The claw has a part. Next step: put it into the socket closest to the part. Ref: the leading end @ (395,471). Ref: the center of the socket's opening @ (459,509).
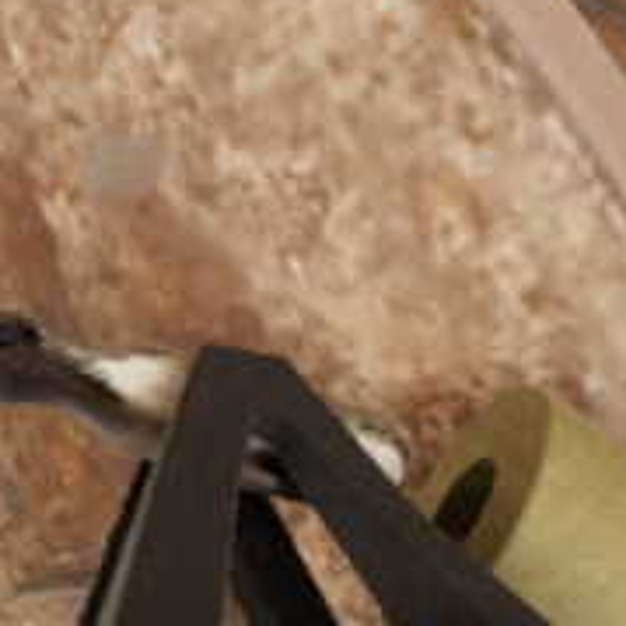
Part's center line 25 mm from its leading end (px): (252,431)
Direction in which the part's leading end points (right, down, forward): [0.93, 0.28, 0.25]
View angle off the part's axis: 67°
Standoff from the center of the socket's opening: 11.4 mm
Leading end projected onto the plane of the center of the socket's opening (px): (451,504)

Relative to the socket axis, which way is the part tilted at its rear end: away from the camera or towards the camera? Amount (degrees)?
8° towards

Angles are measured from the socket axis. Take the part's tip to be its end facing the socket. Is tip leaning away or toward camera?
away

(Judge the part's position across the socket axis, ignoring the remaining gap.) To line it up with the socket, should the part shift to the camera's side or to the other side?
the camera's side

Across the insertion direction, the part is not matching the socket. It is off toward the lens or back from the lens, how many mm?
Back from the lens, 4.3 mm.

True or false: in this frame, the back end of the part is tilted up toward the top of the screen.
False
